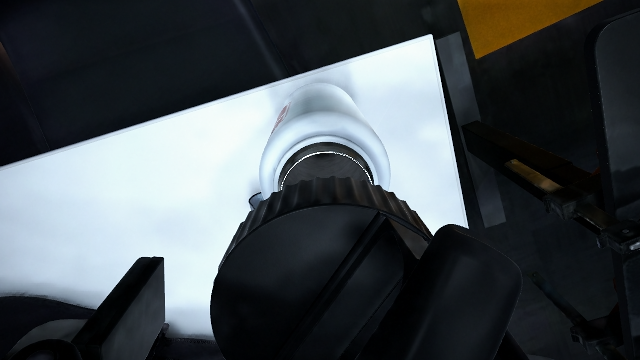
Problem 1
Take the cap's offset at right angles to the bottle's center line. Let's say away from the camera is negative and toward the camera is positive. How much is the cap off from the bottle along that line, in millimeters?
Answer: +16 mm
